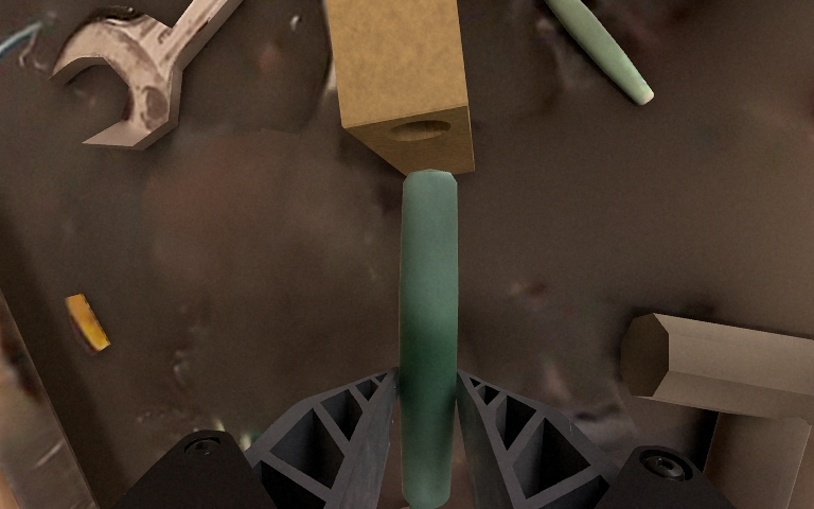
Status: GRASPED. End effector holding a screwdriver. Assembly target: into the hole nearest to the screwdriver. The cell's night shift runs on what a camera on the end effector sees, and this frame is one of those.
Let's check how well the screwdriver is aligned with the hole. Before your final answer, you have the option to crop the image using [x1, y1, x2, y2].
[240, 50, 570, 380]
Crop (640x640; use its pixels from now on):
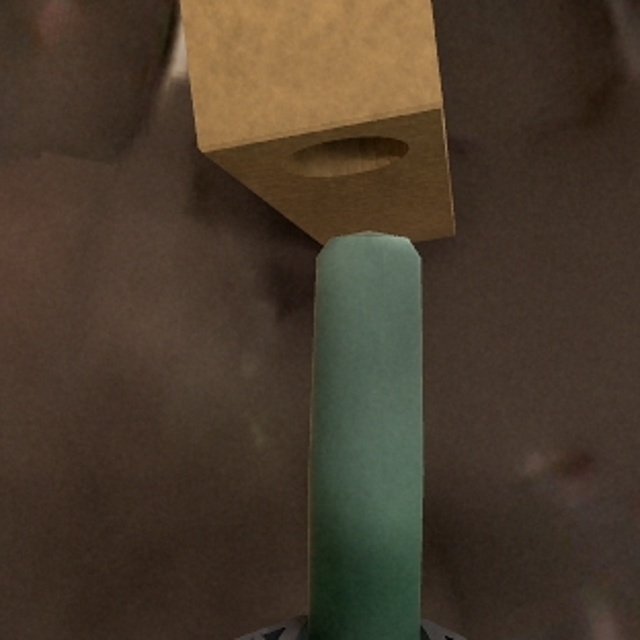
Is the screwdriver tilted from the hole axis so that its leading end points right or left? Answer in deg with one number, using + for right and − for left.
8
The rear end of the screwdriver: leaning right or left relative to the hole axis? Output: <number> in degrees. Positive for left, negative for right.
8
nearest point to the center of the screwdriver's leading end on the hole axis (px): (353, 230)
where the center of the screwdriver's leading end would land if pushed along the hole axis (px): (360, 159)
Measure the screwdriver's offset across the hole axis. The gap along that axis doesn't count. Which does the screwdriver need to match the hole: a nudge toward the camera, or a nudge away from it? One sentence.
It needs a nudge toward the camera.
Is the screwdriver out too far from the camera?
Yes
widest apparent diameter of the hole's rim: 129 px
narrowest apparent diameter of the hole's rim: 36 px
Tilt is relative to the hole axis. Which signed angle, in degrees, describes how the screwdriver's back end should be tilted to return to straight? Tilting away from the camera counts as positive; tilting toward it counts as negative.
-6°
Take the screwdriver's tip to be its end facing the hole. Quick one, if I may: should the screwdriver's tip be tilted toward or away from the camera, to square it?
Away
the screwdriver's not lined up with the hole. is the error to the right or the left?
to the right
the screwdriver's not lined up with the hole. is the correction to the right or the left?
to the left
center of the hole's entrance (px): (345, 158)
